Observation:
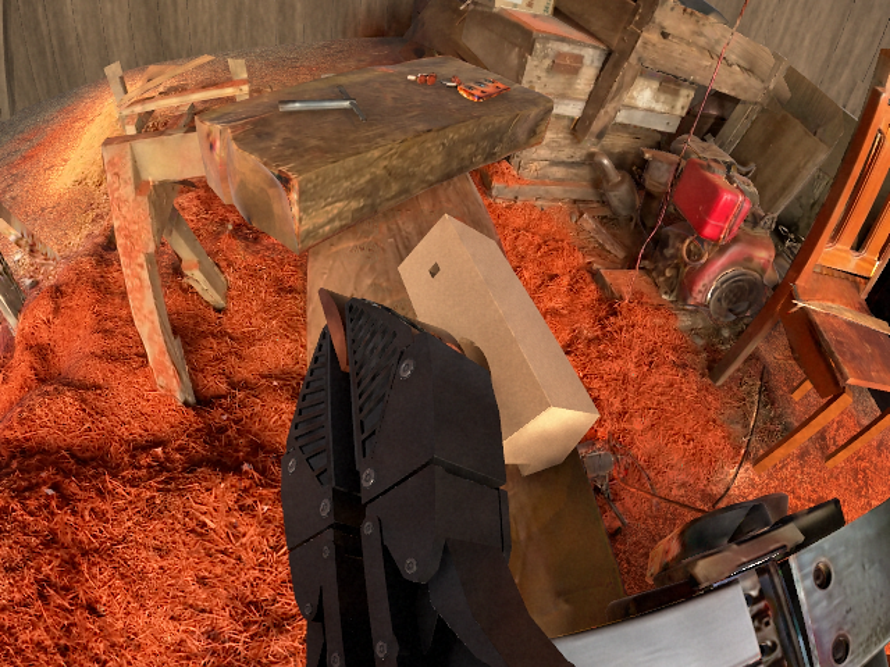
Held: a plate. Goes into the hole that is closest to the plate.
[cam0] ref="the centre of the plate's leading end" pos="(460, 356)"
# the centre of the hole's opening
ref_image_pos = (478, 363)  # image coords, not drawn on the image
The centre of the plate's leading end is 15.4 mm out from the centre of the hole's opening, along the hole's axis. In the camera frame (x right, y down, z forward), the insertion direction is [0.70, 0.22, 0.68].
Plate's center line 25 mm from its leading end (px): (426, 347)
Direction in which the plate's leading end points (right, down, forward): [0.59, 0.19, 0.78]
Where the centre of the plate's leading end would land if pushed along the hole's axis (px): (481, 362)
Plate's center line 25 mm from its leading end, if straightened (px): (419, 345)
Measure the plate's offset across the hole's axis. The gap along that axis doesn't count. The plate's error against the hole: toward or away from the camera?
Toward
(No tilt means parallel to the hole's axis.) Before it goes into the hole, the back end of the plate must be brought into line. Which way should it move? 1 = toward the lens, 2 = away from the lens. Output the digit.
2
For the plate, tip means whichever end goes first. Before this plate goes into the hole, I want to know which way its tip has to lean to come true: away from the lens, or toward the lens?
Toward the lens
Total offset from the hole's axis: 2 mm
